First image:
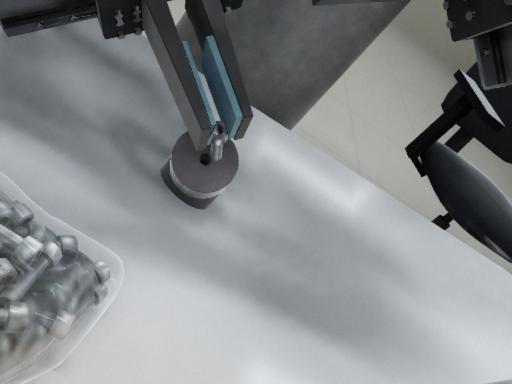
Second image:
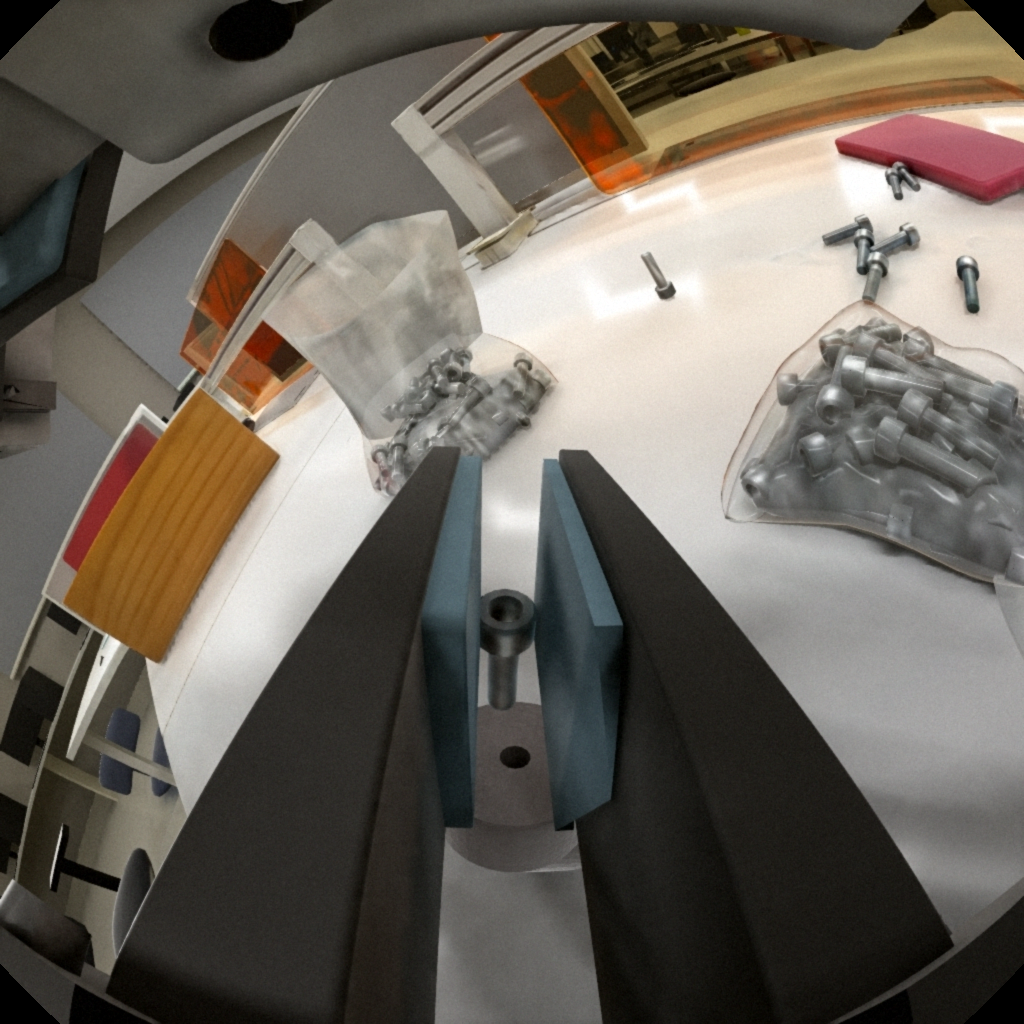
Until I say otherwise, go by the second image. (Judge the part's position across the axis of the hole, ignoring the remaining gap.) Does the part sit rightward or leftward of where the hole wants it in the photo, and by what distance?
Leftward, 3.0 mm
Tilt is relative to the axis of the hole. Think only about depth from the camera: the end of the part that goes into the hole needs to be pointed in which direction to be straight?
Toward the camera
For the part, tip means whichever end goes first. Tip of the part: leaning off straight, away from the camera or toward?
Away
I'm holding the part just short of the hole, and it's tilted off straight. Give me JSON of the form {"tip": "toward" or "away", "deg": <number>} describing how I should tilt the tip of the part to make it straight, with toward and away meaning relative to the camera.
{"tip": "toward", "deg": 15.0}
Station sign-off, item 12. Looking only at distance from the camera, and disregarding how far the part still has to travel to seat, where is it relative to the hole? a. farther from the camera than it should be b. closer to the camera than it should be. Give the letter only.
a
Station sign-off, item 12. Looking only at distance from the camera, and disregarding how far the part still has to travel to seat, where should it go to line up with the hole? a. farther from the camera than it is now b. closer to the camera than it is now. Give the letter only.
b
